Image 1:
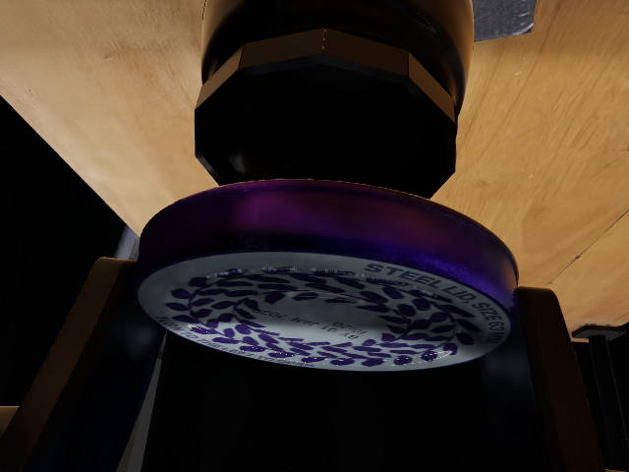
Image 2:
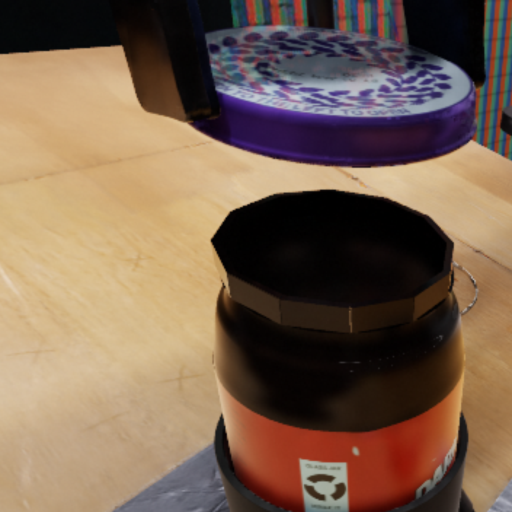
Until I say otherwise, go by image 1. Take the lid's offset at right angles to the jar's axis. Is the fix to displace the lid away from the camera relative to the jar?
Yes

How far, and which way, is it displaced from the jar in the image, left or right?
3 mm right

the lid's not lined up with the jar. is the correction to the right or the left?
to the left
